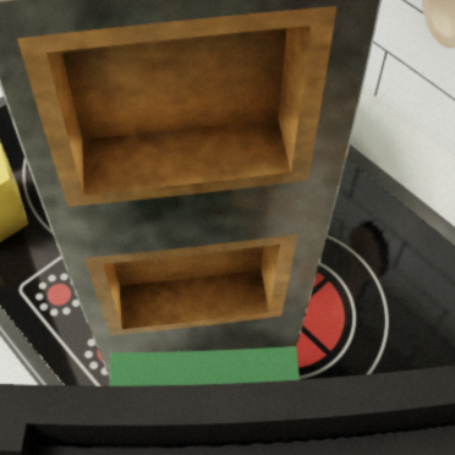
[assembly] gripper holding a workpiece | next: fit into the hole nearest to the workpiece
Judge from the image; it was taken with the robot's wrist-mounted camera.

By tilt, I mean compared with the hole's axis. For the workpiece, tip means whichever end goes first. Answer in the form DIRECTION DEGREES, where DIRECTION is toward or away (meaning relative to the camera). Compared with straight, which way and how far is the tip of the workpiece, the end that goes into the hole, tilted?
toward 2
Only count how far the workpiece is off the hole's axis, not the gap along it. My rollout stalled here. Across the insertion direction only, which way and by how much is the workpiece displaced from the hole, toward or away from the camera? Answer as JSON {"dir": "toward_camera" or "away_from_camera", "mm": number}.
{"dir": "toward_camera", "mm": 3.4}
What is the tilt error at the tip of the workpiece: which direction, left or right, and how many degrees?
Right, 5°
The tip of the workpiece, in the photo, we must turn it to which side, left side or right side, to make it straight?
left
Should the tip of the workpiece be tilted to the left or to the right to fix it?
The tip should be tilted to the left.
